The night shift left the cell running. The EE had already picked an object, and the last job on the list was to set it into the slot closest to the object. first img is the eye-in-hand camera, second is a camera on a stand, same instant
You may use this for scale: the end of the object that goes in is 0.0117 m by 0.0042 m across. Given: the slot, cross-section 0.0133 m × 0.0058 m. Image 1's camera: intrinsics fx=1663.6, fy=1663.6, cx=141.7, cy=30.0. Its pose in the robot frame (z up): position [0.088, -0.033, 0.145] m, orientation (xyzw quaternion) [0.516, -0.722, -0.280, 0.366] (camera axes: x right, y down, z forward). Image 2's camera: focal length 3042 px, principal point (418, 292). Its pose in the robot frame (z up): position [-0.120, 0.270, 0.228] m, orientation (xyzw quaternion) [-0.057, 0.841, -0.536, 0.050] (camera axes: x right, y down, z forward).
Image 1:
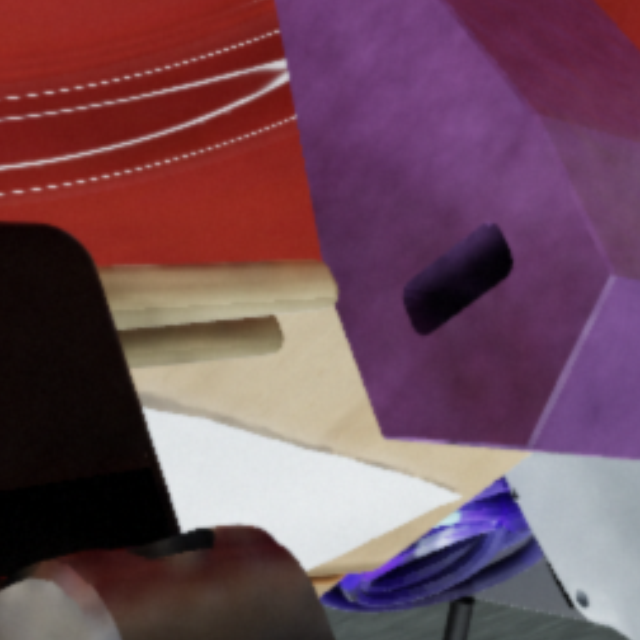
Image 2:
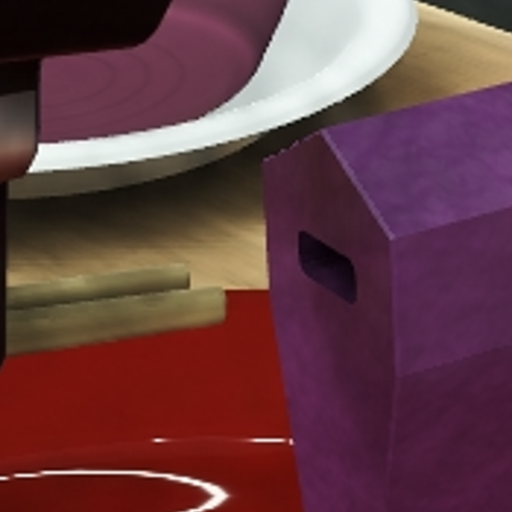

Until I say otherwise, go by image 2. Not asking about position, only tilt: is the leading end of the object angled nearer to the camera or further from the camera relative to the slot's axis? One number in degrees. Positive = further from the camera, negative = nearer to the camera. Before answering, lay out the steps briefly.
Leading end at (201, 293)
10 mm back along its center line: (124, 304)
If it were straight, that would be at (122, 315)
The difference has a component of 3.8 px nearer to the camera
At about 3.52 px/mm, that's 3.8 / 3.52 = 1.1 mm
Its tail end leans asin(1.1 / 10) = 6° that way, so its leading end points further from the camera
Final answer: 6

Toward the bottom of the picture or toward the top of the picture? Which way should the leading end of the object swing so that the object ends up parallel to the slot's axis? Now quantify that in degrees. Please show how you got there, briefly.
Leading end at (201, 293)
10 mm back along its center line: (124, 304)
If it were straight, that would be at (122, 315)
The difference has a component of 9.6 px toward the top of the picture
At about 8.99 px/mm, that's 9.6 / 8.99 = 1.1 mm
Its tail end leans asin(1.1 / 10) = 6° that way, so its leading end points toward the bottom of the picture
Final answer: Up, 6°

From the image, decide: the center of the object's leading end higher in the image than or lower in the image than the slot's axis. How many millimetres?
Higher, 0.9 mm

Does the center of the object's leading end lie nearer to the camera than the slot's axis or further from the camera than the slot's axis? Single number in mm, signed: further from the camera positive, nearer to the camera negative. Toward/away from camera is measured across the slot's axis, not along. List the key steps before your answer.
Image 2: leading end at (201, 293), slot at (326, 266)
Image 1: leading end at (295, 307), slot at (456, 279)
Let g be the gap along the axis, d the offset away from image 2's camera, and s the offset downward in image 2
s ≈ -0.9 mm
In image 2 it looks 14.4 mm out along the axis: 0.89 g + 0.45 d = 14.4
In image 1 it looks 4.8 mm across the axis (down is positive): -0.91 d - 0.42 s = 4.8
Solving: g = 18.6 mm, d = -4.9 mm
Final answer: -4.9
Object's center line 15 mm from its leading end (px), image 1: (166, 316)
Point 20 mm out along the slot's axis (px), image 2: (175, 308)
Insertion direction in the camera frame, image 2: [0.85, -0.24, 0.47]
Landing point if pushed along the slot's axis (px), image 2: (343, 254)
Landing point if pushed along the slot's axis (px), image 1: (437, 328)
